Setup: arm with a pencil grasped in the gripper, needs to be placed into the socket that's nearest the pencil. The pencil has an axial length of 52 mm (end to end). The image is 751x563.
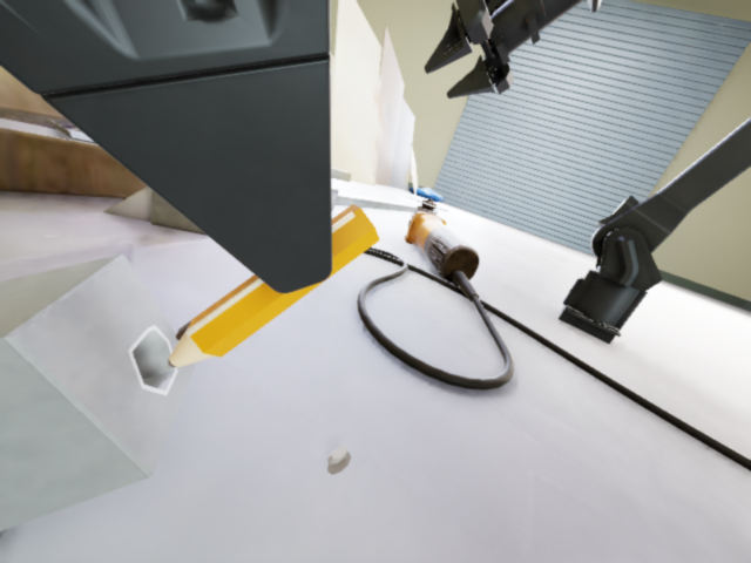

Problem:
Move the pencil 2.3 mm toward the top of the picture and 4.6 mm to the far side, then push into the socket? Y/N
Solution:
No. Swing the pencil's rear end 21° toward the bottom of the picture and 7° to the far side, pivoting on its leading end. Then make that move, and guide it straight in.
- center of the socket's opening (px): (156, 360)
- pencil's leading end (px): (165, 368)
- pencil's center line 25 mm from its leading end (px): (265, 295)
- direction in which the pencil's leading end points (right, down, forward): [-0.80, 0.60, -0.08]
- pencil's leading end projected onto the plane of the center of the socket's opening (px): (144, 374)
